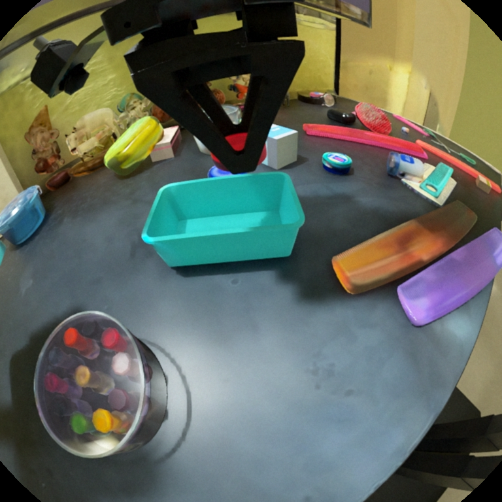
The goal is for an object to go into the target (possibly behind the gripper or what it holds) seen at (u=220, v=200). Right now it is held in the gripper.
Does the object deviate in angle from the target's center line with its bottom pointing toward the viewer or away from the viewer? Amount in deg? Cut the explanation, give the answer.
5° away
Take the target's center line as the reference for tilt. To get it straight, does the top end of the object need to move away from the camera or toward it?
Away
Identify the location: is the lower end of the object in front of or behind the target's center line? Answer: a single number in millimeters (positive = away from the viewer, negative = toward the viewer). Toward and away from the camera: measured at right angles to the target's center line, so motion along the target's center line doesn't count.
6
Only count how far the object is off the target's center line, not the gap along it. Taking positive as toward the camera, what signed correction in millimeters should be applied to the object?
+6 mm
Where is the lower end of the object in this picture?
(240, 157)
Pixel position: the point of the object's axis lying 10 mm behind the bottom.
(237, 144)
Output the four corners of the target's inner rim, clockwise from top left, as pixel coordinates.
(163, 187), (284, 173), (301, 222), (144, 238)
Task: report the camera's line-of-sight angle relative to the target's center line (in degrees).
55
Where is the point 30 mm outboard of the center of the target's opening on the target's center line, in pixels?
(213, 163)
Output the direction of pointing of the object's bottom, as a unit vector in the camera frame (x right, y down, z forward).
[0.14, 0.56, 0.81]
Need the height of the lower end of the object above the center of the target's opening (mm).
29
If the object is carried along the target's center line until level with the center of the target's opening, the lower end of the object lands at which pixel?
(243, 192)
